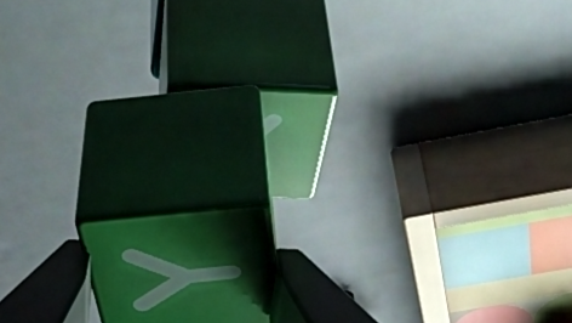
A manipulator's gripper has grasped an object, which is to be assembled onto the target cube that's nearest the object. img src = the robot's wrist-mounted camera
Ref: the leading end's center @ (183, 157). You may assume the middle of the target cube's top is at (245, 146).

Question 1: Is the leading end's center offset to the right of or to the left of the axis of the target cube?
Left

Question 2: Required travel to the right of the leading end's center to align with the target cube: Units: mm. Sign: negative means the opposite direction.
10.9

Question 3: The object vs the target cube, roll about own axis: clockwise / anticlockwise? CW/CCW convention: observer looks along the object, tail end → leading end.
Anticlockwise

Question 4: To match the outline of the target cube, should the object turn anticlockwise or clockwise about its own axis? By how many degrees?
11 degrees clockwise

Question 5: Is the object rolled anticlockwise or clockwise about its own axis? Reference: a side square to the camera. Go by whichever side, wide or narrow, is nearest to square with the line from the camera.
Anticlockwise

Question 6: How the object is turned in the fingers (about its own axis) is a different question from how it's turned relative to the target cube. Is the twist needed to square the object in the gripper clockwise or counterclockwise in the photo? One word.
clockwise

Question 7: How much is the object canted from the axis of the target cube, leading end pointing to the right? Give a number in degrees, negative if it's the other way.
0

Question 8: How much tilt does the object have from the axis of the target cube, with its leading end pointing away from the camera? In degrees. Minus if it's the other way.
8

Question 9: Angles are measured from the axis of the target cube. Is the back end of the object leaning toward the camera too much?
Yes

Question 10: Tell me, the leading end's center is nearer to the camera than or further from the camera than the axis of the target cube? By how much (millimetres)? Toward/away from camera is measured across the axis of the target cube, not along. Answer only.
0.8 mm nearer

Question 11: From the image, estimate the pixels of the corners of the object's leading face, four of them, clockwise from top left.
(84, 98), (259, 81), (273, 210), (114, 225)

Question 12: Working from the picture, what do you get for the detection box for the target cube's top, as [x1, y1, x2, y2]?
[158, 83, 341, 202]

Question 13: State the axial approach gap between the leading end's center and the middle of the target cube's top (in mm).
2.6

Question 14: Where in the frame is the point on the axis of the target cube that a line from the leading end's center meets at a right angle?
(246, 157)

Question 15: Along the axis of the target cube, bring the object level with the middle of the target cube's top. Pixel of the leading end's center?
(183, 146)
